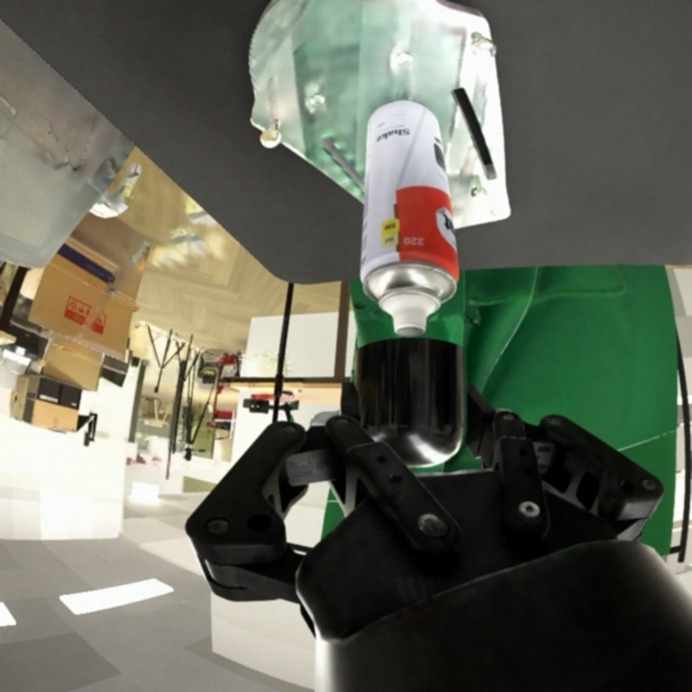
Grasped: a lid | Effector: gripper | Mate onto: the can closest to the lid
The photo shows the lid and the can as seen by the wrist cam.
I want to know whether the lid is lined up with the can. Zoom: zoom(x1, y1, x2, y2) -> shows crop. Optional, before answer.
zoom(250, 280, 470, 500)
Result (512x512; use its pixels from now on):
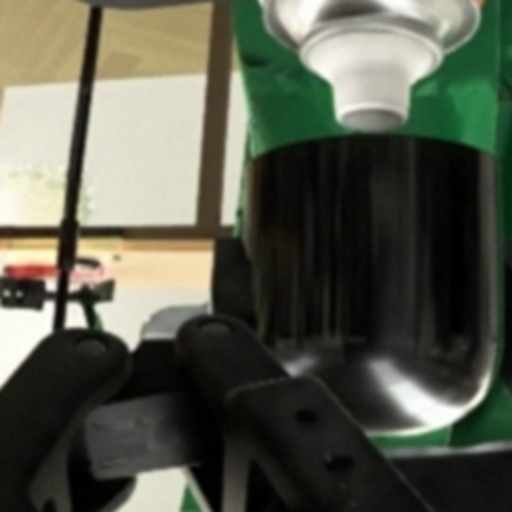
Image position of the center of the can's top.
(371, 121)
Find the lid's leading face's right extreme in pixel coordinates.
(499, 172)
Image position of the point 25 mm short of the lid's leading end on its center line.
(372, 294)
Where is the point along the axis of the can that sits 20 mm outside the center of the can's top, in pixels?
(370, 211)
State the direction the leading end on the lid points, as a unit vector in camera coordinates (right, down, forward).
[0.04, -0.96, 0.29]
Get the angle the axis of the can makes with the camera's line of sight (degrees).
69.8
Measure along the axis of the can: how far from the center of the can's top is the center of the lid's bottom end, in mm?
12.7 mm
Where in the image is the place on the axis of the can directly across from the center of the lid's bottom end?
(371, 177)
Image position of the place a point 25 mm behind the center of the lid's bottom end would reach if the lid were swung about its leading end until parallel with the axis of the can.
(370, 294)
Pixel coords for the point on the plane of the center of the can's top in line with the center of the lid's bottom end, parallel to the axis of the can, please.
(373, 116)
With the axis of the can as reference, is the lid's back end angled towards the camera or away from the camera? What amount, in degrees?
0.8° away
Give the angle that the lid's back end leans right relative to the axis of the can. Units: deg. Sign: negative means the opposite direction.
1.0
